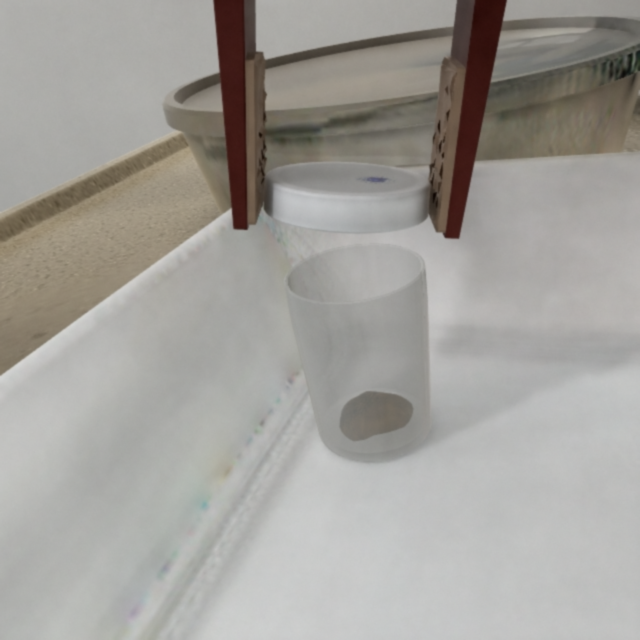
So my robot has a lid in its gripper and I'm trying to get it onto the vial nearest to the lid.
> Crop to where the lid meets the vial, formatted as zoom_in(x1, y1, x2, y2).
zoom_in(210, 120, 470, 380)
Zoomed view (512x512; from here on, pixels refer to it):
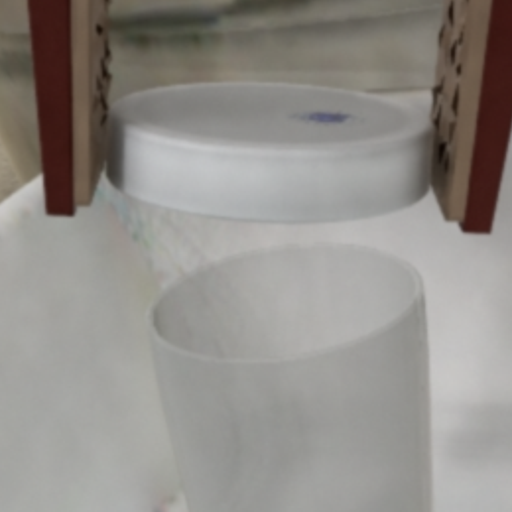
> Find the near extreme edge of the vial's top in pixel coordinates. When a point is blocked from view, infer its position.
(291, 358)
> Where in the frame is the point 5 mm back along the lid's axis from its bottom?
(269, 141)
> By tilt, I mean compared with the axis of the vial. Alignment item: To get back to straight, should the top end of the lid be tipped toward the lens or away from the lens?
The top end should be tipped 4° toward the lens.
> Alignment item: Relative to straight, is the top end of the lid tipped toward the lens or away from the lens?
The top end is tipped 4° away from the lens.
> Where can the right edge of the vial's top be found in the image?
(423, 275)
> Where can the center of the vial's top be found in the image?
(282, 296)
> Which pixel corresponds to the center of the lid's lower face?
(267, 178)
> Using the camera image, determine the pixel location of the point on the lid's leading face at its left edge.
(106, 172)
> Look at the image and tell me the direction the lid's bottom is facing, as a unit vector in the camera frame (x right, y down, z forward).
[-0.03, 0.91, 0.41]
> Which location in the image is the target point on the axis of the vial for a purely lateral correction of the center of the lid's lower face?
(266, 178)
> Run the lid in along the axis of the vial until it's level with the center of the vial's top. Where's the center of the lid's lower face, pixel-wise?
(283, 295)
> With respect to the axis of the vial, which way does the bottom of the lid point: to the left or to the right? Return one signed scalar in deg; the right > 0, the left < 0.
-11
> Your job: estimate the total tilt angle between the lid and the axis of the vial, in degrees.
11°
